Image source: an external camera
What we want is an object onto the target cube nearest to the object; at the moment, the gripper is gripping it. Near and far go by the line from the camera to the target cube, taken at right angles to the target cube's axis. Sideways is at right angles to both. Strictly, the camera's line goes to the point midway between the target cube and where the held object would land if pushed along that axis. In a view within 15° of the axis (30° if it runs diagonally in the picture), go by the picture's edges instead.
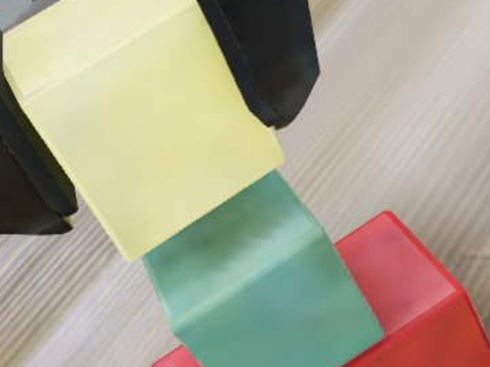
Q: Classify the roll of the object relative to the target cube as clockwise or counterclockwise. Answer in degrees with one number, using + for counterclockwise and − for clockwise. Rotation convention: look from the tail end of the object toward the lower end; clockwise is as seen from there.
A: 5.6
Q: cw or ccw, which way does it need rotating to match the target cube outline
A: cw
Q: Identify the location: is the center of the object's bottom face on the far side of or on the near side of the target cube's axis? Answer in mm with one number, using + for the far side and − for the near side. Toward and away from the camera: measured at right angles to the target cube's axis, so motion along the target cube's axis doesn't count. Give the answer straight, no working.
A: 3.4
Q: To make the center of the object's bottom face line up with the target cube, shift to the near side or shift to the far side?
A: Near side
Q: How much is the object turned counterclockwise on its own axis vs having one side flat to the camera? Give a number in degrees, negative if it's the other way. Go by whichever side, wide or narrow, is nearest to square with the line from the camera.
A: 5.3
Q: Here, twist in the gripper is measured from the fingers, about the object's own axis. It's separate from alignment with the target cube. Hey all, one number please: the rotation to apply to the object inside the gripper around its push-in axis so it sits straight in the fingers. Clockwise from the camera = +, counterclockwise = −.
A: 10.3°
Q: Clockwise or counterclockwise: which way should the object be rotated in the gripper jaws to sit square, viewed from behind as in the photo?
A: Clockwise
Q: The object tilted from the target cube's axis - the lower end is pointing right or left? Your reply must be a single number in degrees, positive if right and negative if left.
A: -4.6
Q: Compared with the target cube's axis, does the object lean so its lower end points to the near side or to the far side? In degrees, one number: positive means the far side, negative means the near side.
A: -1.1
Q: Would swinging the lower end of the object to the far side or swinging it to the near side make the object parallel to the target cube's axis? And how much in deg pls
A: Far side, 1.1°
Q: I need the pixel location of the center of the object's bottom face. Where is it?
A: (177, 174)
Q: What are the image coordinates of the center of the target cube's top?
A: (217, 229)
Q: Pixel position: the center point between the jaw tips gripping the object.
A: (157, 137)
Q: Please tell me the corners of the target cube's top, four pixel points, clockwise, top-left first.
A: (128, 230), (257, 144), (324, 227), (169, 332)
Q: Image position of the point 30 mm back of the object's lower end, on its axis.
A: (89, 22)
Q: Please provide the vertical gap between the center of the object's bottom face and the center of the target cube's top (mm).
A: 11.7 mm
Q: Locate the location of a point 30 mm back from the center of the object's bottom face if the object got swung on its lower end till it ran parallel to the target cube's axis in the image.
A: (76, 32)
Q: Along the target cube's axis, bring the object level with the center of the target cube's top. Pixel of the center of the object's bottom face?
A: (210, 219)
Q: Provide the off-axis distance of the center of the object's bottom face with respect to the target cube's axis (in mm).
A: 3.4 mm
